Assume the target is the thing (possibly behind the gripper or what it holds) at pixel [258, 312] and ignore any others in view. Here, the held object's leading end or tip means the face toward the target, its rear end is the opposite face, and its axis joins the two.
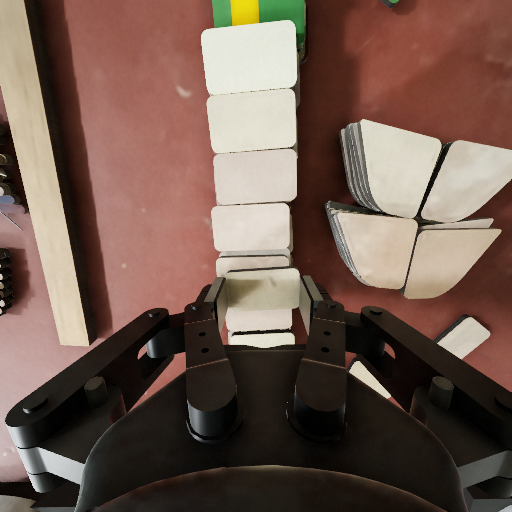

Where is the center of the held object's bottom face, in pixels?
(263, 287)
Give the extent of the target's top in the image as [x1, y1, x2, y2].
[222, 292, 292, 332]
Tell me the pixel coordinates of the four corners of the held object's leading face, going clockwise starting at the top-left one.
(225, 270), (298, 265), (299, 304), (229, 308)
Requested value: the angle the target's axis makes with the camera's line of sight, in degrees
30 degrees
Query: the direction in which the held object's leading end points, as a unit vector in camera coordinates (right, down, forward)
[0.02, -0.31, 0.95]
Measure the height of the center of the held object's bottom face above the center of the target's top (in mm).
5 mm
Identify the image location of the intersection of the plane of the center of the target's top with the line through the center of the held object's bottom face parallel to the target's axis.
(262, 284)
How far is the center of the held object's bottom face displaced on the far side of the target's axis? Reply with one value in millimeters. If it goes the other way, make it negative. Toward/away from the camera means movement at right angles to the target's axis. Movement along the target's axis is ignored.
-22
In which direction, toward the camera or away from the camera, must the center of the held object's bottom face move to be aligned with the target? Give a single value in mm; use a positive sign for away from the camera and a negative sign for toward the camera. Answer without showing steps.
22
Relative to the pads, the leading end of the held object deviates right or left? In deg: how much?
Unclear from this view: somewhere between 15 degrees left and 17 degrees right. I'd look again from closer, or from another side.
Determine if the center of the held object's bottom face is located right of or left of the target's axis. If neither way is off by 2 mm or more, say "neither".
right
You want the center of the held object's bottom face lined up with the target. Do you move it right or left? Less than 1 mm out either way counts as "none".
left
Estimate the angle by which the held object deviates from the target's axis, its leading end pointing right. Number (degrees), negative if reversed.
0
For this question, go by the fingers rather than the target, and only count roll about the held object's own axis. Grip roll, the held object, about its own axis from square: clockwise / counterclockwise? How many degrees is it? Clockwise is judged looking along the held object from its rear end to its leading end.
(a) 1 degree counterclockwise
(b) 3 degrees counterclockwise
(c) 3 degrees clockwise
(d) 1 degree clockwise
b
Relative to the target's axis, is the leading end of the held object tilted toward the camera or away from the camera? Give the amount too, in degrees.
toward, 1 degree
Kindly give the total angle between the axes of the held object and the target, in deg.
1 degree
